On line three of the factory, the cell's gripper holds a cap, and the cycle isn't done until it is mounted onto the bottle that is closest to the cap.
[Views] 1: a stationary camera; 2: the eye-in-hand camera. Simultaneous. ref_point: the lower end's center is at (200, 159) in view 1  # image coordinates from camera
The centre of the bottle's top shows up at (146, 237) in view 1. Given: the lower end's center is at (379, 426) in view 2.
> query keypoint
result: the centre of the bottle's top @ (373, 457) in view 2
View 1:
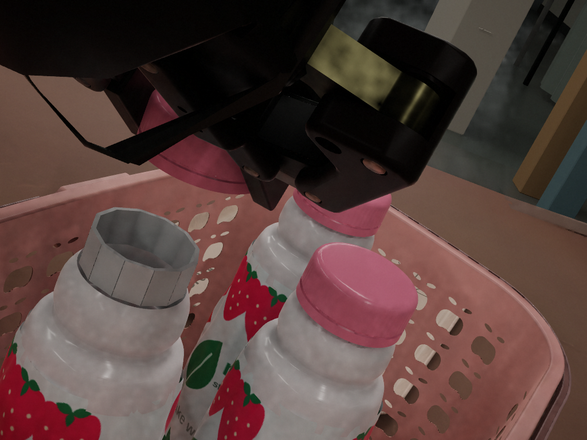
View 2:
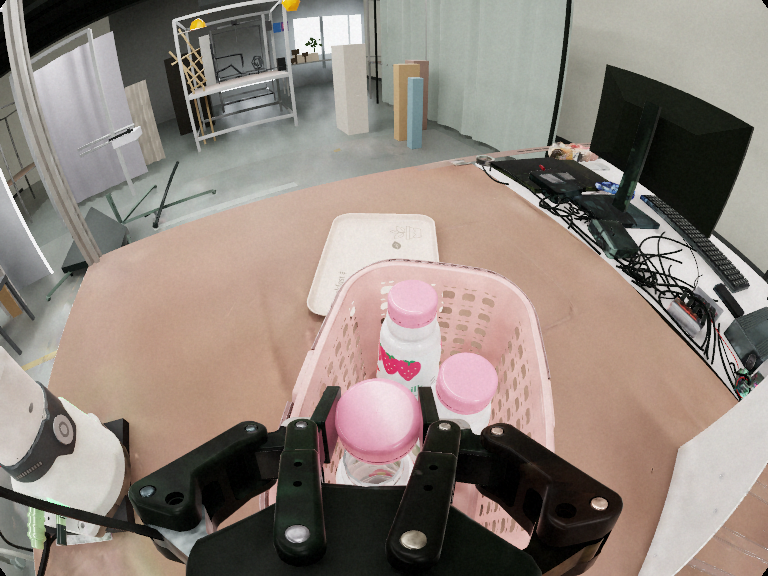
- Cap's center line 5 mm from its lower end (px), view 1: (205, 144)
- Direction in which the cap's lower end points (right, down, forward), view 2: [0.04, 0.74, 0.68]
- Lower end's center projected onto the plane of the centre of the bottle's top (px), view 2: (380, 445)
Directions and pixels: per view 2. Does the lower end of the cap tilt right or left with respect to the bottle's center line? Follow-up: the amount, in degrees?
1 degree right
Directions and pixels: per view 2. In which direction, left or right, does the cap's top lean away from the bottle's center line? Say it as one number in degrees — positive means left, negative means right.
1
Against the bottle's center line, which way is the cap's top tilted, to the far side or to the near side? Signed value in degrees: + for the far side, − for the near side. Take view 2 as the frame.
1
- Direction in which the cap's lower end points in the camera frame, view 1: [-0.37, 0.84, 0.39]
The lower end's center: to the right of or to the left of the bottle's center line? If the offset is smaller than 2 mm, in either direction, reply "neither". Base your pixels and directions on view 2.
Right
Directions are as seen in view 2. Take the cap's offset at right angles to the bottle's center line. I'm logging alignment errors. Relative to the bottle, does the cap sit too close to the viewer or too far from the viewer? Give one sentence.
It sits too far from the viewer.
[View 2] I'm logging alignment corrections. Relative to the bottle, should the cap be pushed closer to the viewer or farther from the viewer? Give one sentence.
It should be pushed closer to the viewer.
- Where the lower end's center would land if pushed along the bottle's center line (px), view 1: (169, 237)
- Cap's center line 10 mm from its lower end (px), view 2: (378, 418)
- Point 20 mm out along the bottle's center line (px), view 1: (168, 182)
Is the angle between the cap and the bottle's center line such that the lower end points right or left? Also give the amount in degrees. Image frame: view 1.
1 degree right
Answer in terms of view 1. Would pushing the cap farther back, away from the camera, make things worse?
Yes
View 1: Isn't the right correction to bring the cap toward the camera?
Yes
